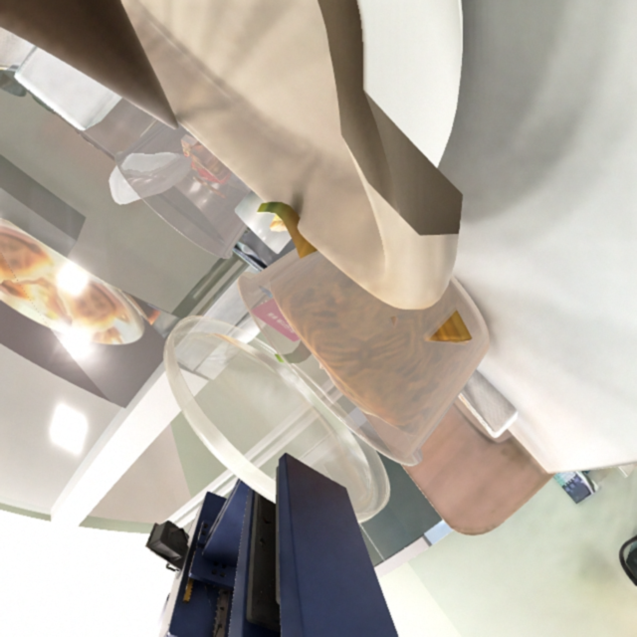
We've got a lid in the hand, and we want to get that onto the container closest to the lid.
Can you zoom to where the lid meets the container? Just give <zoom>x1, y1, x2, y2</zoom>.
<zoom>100, 230, 470, 600</zoom>
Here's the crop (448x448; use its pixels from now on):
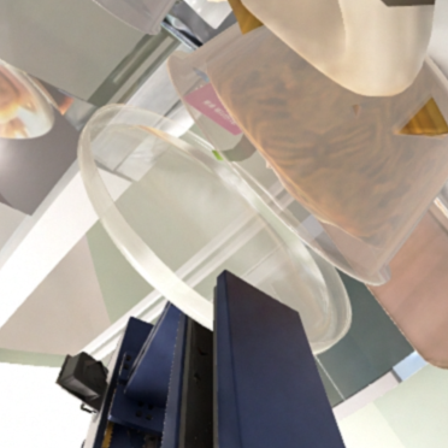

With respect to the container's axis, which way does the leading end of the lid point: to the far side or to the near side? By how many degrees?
0°

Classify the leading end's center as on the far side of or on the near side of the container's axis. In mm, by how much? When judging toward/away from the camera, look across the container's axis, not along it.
Hard to tell from this view: somewhere between 14 mm to the near side and 1 mm to the near side. A closer look or another angle would help.

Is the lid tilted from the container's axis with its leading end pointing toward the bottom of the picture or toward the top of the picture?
Up

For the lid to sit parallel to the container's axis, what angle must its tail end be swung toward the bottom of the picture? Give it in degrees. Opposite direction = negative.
-5
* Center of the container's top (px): (282, 164)
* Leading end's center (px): (231, 210)
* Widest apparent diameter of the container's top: 315 px
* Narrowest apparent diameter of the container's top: 60 px
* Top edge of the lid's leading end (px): (121, 103)
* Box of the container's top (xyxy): [165, 56, 385, 286]
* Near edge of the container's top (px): (252, 193)
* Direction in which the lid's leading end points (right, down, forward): [0.65, -0.76, -0.09]
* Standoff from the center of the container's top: 26 mm
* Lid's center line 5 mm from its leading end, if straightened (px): (223, 218)
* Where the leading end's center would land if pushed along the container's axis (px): (278, 167)
